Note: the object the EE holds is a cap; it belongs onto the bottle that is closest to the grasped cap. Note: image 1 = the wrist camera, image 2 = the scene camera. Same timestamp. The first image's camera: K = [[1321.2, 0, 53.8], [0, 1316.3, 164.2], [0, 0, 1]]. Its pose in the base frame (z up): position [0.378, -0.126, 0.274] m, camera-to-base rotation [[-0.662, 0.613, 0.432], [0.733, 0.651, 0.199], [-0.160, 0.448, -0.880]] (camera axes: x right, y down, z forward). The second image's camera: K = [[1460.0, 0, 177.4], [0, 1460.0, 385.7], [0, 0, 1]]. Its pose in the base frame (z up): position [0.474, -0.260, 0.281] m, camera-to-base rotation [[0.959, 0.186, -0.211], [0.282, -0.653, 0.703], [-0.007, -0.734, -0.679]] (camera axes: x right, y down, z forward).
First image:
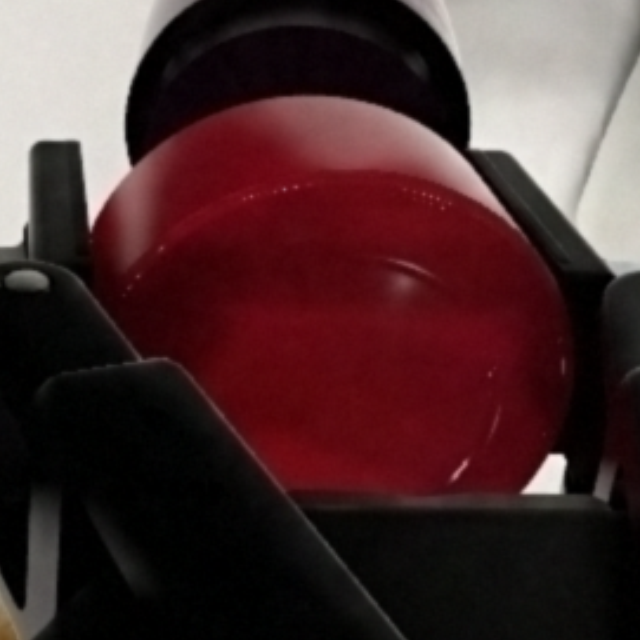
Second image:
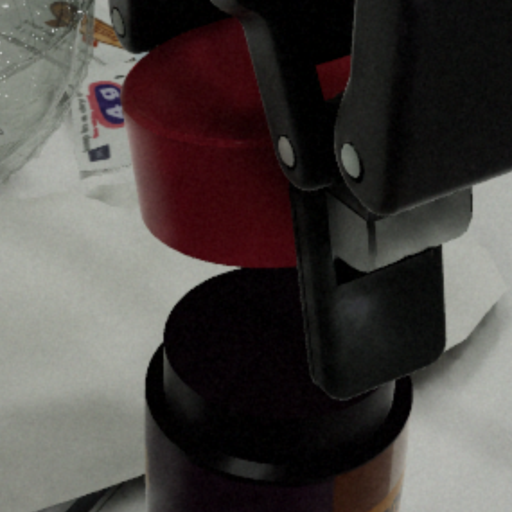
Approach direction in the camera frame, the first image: [0.16, -0.45, 0.88]
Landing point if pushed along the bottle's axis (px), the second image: (282, 338)
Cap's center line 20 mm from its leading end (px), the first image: (325, 391)
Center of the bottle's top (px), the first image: (293, 169)
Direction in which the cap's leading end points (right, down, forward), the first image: [-0.01, -0.40, 0.92]
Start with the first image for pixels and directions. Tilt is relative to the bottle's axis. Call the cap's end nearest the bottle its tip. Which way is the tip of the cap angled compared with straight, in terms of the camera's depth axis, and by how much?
Away from the camera, 3°
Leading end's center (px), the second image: (290, 189)
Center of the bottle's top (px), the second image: (280, 337)
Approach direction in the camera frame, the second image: [0.01, 0.73, 0.68]
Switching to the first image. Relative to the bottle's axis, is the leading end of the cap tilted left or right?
Left
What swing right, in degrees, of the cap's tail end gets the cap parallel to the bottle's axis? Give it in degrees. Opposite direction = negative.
-10
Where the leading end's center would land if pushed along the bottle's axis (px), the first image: (291, 169)
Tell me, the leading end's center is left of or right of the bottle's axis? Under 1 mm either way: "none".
none
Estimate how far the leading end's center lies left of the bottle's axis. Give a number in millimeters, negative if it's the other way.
0.3
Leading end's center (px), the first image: (291, 295)
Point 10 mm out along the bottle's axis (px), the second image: (283, 293)
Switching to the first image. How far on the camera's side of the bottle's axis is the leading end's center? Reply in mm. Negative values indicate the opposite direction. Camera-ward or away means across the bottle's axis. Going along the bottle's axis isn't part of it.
-0.1
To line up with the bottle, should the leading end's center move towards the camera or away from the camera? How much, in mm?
Towards, 0.1 mm
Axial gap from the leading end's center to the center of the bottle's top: 32.1 mm
